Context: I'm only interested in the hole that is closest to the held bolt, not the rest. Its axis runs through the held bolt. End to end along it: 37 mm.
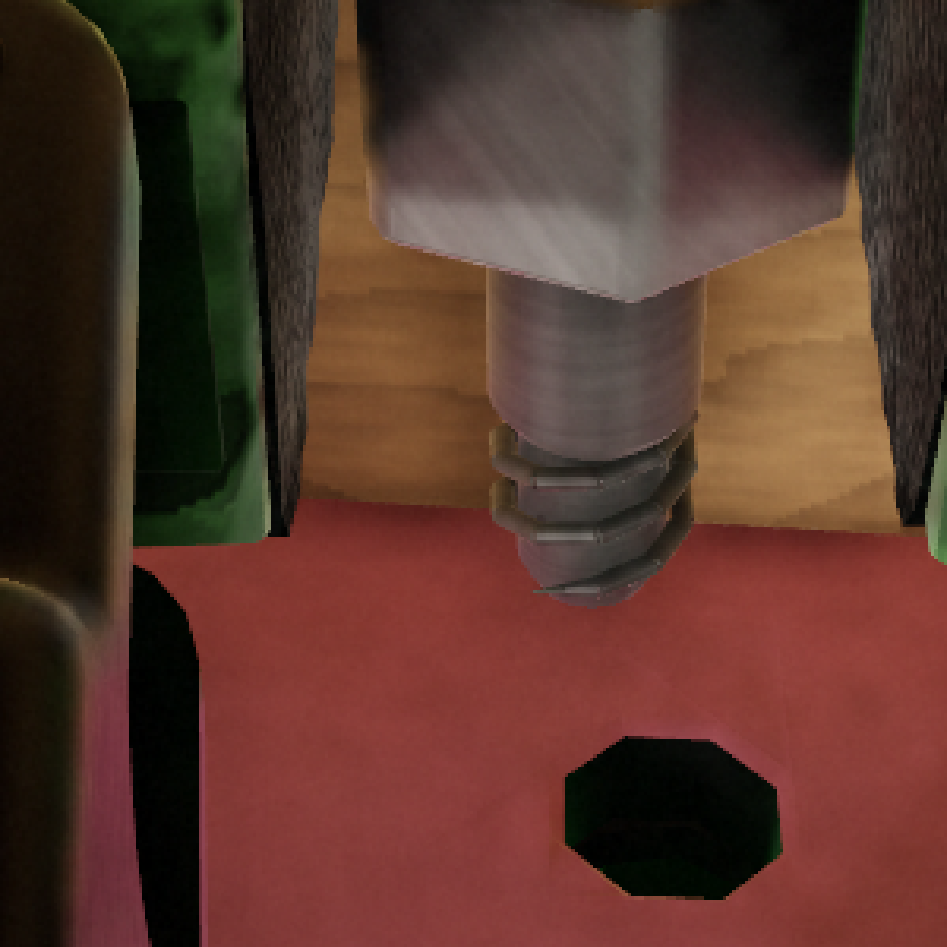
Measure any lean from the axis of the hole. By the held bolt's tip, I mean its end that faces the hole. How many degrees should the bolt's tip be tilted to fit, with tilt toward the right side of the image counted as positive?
-5°

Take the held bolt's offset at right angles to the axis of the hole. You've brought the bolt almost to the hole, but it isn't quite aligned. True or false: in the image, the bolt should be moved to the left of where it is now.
False

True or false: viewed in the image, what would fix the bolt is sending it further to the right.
True

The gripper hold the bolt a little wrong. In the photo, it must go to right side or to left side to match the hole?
Right side
